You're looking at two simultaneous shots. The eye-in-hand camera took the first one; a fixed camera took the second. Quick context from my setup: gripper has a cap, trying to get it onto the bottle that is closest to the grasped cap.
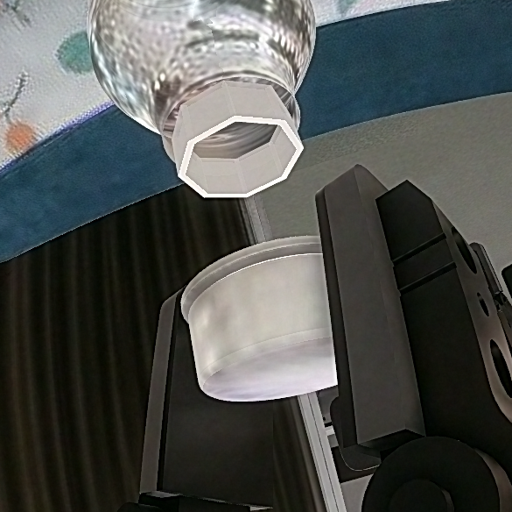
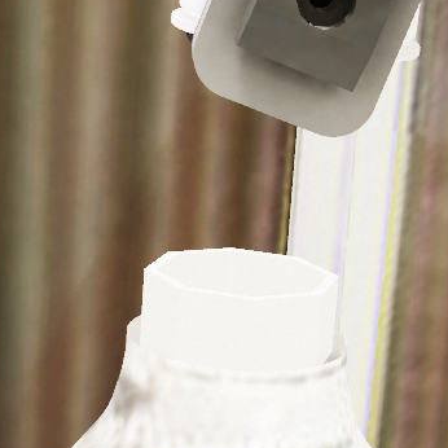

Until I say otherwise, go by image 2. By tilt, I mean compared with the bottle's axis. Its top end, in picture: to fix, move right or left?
left

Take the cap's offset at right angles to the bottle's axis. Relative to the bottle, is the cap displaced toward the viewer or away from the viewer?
Toward the viewer

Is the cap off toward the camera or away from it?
toward

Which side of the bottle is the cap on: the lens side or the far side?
the lens side

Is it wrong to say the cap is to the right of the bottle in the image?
No

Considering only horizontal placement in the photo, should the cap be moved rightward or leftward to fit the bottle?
It should be moved leftward.

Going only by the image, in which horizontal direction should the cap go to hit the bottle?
Leftward
